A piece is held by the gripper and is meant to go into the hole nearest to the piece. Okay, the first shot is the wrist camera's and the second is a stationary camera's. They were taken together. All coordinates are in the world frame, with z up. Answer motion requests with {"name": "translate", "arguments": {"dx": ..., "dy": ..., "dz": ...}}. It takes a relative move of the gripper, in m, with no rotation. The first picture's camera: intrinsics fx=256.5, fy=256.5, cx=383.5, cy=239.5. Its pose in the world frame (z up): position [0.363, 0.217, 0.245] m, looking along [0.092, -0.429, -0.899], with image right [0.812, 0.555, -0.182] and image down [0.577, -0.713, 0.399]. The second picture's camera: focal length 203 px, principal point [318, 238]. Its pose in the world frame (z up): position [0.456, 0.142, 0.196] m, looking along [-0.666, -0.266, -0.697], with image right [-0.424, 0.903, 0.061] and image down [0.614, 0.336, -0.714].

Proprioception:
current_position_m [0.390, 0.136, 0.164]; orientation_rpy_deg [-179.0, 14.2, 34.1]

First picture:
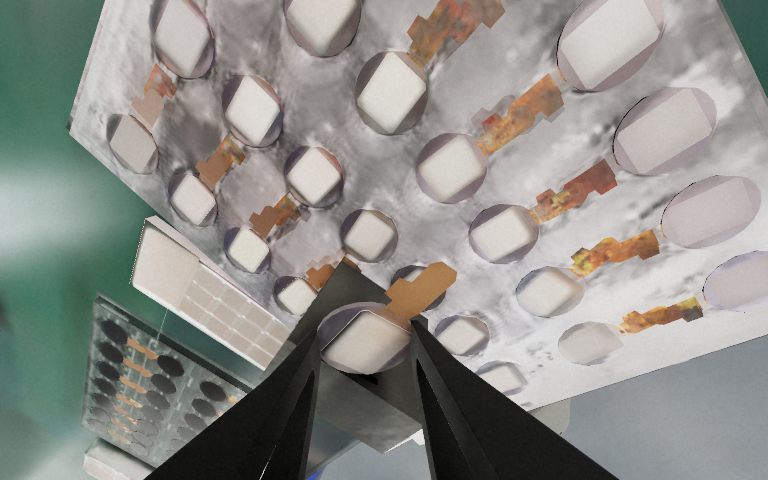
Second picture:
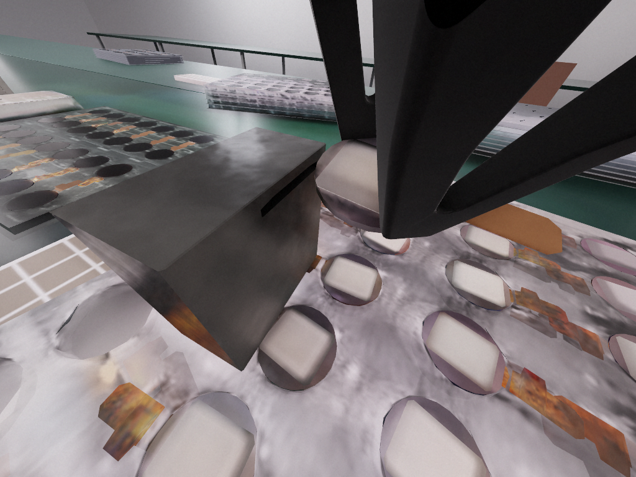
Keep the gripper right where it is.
{"name": "translate", "arguments": {"dx": 0.000, "dy": 0.000, "dz": 0.000}}
